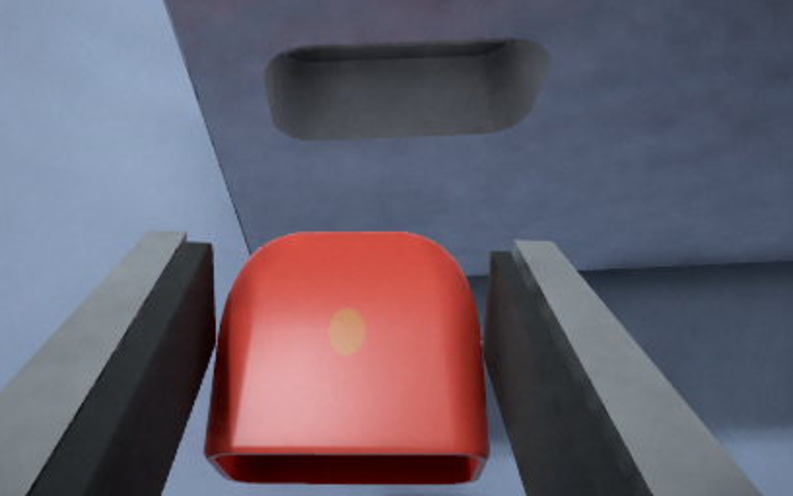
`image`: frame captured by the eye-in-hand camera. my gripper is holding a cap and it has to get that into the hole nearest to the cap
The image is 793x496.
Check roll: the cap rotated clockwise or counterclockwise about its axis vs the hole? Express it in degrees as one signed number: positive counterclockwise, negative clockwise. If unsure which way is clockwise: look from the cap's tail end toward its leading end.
3

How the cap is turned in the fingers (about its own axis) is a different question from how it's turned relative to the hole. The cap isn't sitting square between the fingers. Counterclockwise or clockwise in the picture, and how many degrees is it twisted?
Counterclockwise, 4°

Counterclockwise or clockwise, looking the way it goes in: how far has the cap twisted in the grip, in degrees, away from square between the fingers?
counterclockwise, 4 degrees

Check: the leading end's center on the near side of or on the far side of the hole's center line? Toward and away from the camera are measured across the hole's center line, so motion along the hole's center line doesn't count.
far side

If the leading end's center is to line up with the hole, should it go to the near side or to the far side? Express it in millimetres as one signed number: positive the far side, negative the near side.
-4.6

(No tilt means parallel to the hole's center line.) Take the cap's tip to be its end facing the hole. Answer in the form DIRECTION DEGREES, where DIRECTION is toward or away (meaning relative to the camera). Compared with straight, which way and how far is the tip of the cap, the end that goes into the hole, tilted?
away 7
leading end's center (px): (352, 248)
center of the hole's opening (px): (404, 94)
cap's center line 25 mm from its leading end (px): (348, 465)
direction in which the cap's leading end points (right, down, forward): [0.01, -0.87, 0.50]
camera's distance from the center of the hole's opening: 9.4 cm
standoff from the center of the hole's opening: 17.7 mm
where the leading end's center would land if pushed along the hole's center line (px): (345, 118)
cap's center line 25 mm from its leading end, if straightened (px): (364, 469)
